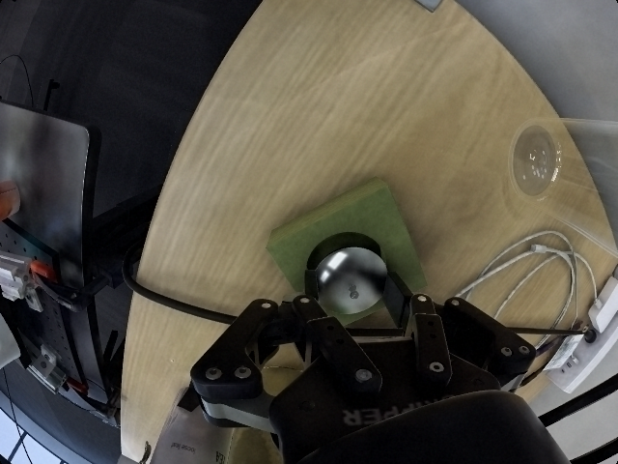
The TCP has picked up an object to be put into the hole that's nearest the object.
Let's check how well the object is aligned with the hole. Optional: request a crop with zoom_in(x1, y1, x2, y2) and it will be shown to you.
zoom_in(250, 170, 420, 340)
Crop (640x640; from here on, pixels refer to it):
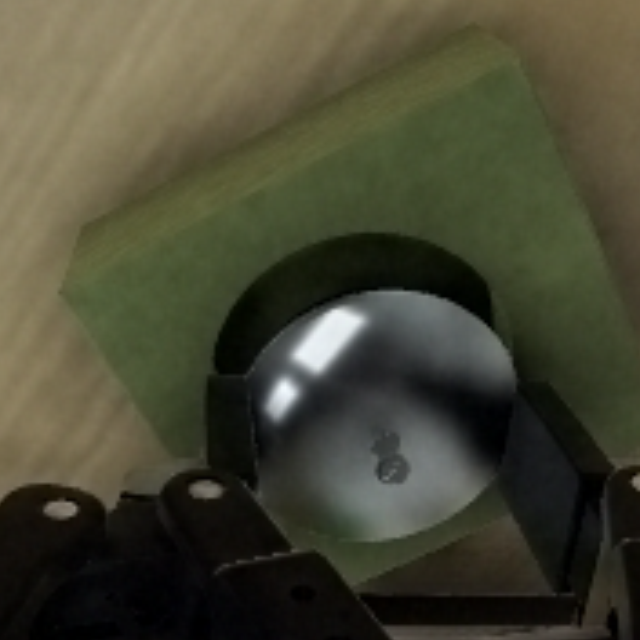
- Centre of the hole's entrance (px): [364, 375]

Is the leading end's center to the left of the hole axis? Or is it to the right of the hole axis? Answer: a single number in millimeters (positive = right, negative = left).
0.0

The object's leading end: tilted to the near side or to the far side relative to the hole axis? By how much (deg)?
Far side, 1°
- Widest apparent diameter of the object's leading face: 254 px
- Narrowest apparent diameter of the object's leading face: 216 px
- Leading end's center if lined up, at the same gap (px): [366, 381]

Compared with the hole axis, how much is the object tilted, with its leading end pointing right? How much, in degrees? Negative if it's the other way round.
-1

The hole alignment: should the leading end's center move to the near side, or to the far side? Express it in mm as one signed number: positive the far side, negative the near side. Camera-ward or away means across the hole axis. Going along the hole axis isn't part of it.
-4.8

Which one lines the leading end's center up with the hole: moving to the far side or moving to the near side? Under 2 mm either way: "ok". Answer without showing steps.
Near side
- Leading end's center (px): [372, 403]
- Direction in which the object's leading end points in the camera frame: [-0.02, -0.34, 0.94]
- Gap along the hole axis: 2.0 mm
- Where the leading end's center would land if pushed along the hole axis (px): [370, 397]
